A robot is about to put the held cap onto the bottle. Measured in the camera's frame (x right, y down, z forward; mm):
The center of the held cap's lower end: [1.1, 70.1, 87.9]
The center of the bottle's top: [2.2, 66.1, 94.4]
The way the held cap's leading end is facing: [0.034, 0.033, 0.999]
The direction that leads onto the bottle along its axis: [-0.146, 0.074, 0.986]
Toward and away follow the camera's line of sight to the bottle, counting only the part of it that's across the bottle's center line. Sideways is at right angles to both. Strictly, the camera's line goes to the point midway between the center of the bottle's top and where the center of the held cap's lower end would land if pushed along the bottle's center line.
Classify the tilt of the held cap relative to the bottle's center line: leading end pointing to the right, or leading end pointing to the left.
right
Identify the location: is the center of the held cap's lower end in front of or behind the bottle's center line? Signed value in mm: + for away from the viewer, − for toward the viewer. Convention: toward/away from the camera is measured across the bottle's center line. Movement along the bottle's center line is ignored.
3.8
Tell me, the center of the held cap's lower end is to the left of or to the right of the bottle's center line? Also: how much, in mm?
left, 3.0 mm
